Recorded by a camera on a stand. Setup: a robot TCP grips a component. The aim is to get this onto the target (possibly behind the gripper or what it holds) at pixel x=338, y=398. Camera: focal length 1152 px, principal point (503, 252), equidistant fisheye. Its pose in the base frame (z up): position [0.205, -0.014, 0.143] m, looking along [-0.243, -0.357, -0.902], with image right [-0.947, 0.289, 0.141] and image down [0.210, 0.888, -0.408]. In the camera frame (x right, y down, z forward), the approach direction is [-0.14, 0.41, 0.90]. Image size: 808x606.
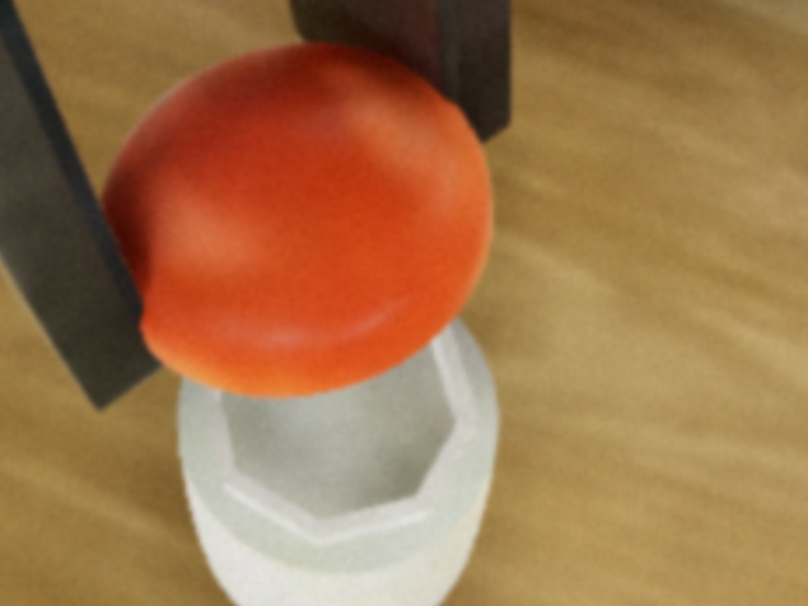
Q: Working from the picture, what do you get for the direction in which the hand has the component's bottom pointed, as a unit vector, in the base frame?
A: [-0.09, 0.23, -0.97]
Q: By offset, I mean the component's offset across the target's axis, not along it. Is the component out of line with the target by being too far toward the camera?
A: No
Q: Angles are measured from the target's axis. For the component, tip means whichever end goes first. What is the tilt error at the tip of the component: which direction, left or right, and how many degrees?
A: Right, 8°
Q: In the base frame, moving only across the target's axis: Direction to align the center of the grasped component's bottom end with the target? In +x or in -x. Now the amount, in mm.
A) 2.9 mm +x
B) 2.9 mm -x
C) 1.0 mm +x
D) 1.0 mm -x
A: D
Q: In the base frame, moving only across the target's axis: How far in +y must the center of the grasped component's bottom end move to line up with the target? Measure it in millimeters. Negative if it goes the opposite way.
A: 9.3
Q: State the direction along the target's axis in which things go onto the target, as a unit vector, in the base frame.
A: [0.00, 0.00, -1.00]
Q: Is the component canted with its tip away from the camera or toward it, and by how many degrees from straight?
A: Tip toward the camera, 12°
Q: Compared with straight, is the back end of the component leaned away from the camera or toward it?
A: Away from the camera
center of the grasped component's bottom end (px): (297, 227)
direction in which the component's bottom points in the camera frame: [0.02, 0.58, 0.81]
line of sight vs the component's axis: 38 degrees
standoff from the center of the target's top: 15.1 mm
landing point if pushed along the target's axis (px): (301, 301)
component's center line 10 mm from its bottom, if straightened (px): (294, 163)
